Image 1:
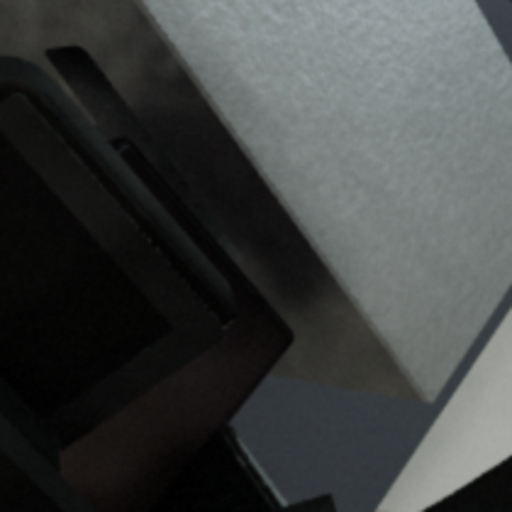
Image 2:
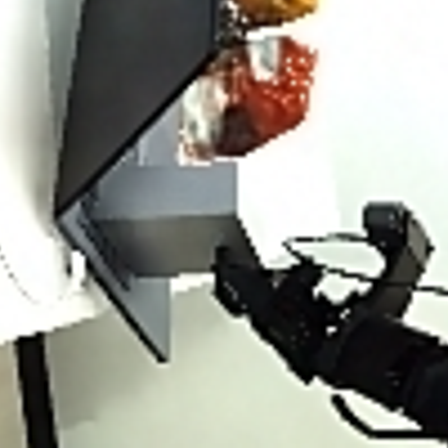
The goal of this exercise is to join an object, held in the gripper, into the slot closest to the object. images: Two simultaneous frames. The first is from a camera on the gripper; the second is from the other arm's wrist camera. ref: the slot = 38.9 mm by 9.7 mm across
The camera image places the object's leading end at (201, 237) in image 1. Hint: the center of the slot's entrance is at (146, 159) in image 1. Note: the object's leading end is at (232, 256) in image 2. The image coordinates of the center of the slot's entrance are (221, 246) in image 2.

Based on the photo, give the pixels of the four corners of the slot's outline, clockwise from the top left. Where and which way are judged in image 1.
(39, 49), (81, 44), (248, 263), (203, 259)
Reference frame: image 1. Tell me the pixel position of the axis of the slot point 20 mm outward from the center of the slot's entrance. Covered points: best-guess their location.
(56, 270)
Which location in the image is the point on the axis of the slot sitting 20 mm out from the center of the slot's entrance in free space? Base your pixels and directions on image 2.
(221, 270)
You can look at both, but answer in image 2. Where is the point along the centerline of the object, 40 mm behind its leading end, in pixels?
(228, 306)
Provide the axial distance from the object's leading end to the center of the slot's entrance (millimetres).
3.1 mm
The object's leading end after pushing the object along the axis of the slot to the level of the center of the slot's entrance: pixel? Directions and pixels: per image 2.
(232, 253)
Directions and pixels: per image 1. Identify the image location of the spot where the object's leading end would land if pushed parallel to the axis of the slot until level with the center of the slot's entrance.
(214, 220)
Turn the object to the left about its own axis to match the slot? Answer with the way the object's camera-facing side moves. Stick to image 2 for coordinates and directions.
no
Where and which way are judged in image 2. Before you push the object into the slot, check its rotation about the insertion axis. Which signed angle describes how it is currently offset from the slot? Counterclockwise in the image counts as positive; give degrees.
+6°
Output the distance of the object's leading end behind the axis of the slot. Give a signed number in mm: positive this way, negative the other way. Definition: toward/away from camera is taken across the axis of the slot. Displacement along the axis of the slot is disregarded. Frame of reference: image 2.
+9.9
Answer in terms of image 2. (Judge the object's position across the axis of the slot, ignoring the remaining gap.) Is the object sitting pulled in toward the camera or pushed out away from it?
Pushed out away from the camera, 9.9 mm.
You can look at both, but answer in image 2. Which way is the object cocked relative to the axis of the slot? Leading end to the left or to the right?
right
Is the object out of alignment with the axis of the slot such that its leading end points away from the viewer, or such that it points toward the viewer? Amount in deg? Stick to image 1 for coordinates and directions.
toward, 3°
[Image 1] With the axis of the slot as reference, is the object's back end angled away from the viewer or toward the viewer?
away
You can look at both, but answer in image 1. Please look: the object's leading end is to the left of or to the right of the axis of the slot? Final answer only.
right
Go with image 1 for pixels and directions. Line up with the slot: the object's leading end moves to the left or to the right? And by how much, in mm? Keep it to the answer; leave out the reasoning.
left, 12.0 mm
